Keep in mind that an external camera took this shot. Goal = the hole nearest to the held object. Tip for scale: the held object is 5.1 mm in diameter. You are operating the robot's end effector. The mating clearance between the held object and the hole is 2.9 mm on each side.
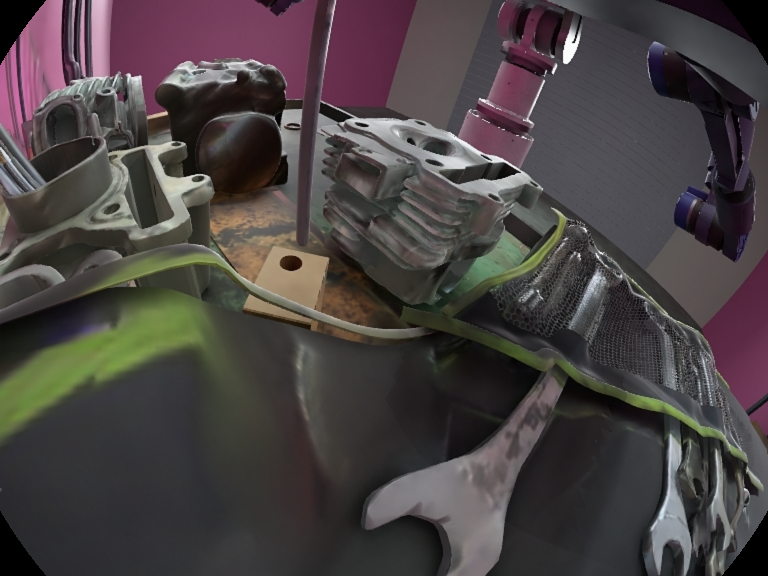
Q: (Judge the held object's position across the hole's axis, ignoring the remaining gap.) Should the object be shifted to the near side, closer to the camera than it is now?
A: No

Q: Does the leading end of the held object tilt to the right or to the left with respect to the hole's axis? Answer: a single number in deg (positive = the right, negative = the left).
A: 3

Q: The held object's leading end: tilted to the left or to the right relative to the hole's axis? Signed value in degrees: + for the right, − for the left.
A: 3

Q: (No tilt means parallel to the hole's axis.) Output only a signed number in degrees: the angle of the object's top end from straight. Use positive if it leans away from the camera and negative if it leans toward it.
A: -5

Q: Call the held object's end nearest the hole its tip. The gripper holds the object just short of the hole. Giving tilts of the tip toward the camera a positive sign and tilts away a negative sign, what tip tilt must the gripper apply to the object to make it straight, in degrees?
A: +5°
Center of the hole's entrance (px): [290, 262]
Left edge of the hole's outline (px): [279, 262]
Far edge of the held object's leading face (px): [302, 238]
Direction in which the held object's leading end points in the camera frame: [-0.20, 0.63, 0.75]
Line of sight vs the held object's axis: 47°
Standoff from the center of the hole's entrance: 22.7 mm
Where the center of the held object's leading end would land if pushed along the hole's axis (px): [299, 282]
